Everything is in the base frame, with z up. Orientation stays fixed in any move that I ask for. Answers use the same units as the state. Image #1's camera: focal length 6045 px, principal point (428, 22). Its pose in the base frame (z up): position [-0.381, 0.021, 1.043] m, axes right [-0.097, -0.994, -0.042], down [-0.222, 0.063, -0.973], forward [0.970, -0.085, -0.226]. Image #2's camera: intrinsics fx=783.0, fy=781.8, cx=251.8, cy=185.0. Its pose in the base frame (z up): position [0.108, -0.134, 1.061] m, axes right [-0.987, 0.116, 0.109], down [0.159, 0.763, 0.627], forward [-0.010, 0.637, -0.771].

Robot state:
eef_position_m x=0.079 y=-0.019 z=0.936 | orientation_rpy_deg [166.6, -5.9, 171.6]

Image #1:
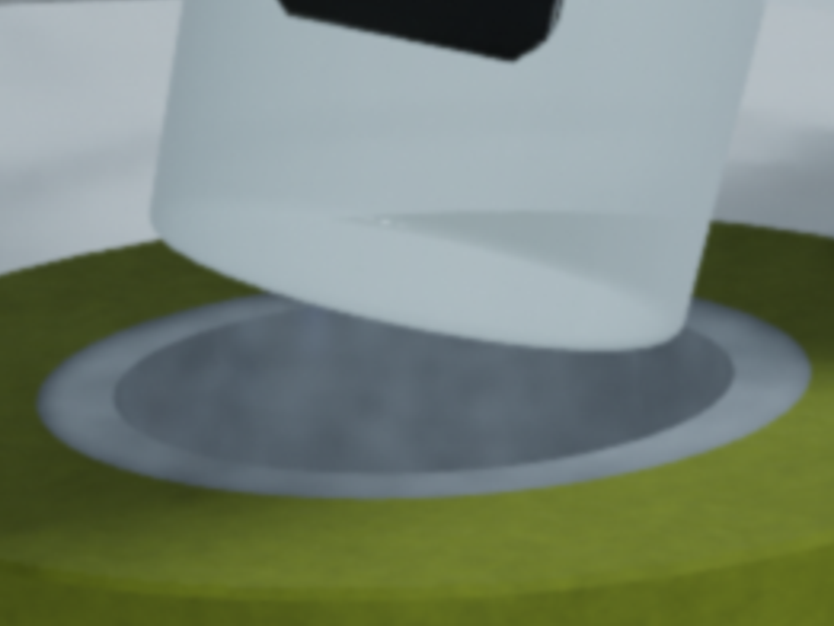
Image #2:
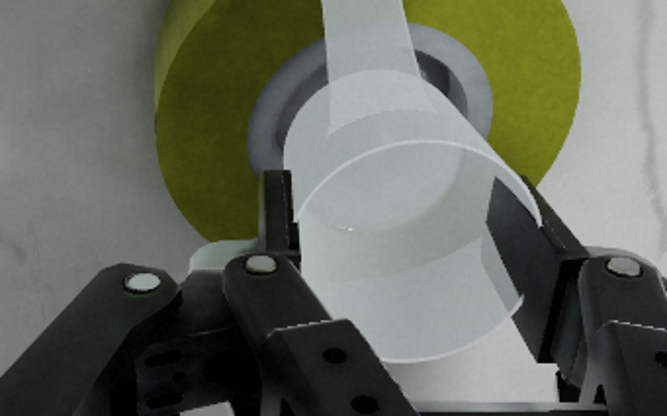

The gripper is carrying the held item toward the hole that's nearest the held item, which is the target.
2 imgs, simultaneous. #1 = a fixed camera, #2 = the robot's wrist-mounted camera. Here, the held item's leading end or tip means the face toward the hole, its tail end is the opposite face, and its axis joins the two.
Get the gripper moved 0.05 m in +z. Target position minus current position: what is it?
x=0.000 y=0.000 z=0.050
